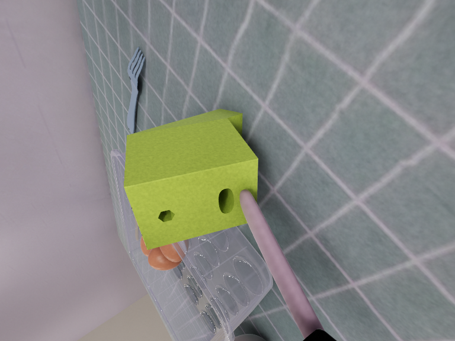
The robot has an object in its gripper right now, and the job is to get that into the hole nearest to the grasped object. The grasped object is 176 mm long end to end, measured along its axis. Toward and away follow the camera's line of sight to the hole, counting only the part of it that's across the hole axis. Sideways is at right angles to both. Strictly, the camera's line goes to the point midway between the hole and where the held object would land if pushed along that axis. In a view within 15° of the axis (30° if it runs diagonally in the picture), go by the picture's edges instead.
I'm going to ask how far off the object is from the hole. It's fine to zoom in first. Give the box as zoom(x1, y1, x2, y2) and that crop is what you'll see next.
zoom(190, 130, 320, 260)
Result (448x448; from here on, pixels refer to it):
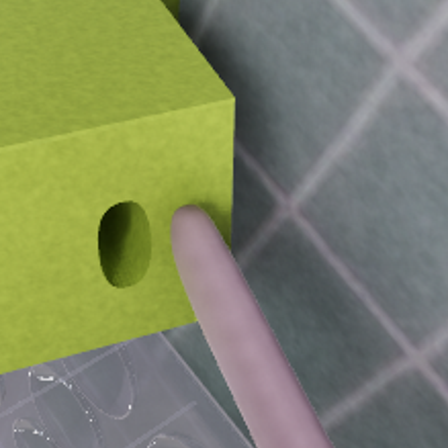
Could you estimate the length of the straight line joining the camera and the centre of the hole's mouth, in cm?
14.0 cm
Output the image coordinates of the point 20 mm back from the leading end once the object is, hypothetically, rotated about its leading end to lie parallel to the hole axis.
[228, 304]
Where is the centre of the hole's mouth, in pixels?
[125, 246]
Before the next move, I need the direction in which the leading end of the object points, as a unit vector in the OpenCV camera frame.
[-0.29, -0.60, 0.75]
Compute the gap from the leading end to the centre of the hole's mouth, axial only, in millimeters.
0
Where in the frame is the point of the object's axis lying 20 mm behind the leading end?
[227, 310]
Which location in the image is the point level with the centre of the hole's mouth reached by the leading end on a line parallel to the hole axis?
[181, 218]
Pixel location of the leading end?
[181, 218]
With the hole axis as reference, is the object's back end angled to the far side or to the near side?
Far side
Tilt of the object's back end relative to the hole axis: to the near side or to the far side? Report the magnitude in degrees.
3 deg to the far side
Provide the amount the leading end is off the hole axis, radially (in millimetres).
10
